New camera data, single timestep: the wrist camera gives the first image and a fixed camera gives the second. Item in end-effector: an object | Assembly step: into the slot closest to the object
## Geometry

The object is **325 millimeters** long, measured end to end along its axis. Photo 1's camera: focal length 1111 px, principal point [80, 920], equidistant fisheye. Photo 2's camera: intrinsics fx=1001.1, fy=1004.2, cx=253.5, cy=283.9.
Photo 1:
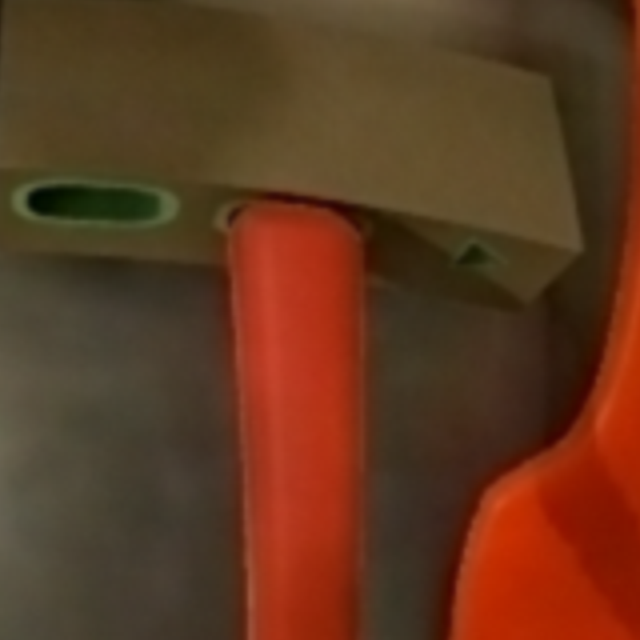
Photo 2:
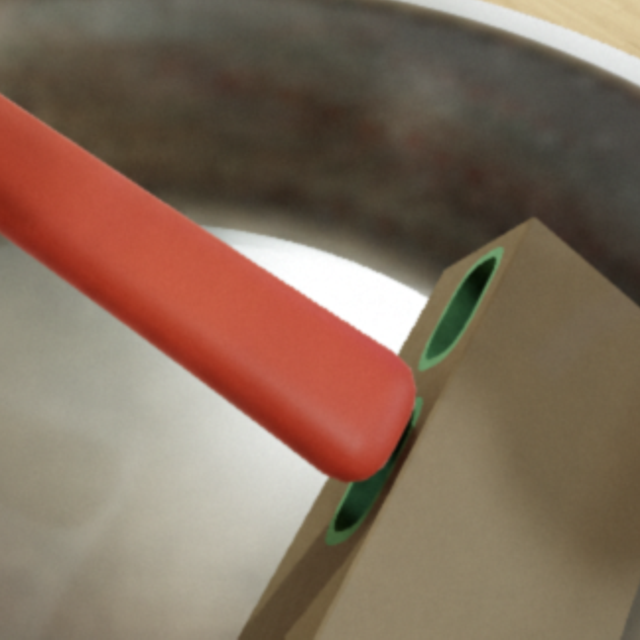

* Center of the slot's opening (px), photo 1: [294, 224]
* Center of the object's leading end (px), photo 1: [294, 210]
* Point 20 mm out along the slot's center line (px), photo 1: [300, 330]
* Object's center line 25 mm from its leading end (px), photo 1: [299, 356]
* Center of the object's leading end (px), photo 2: [395, 436]
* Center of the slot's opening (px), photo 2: [374, 468]
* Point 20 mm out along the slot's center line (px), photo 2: [265, 381]
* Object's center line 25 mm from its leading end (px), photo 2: [244, 331]
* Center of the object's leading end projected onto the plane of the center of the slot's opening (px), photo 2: [408, 446]
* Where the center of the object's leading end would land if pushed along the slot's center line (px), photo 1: [293, 199]
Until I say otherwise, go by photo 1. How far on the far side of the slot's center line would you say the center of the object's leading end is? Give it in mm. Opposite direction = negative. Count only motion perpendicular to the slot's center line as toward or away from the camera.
-7
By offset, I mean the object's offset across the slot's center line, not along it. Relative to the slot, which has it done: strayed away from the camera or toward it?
toward
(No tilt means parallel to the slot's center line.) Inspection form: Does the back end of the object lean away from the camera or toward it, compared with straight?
The back end leans 7° away from the camera.
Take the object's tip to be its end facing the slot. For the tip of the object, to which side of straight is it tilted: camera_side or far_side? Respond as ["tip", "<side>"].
["tip", "camera_side"]
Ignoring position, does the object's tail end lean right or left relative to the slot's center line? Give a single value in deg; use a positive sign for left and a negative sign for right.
1
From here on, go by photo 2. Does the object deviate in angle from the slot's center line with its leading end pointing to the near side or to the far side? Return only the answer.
Near side
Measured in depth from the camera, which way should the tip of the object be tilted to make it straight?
Away from the camera
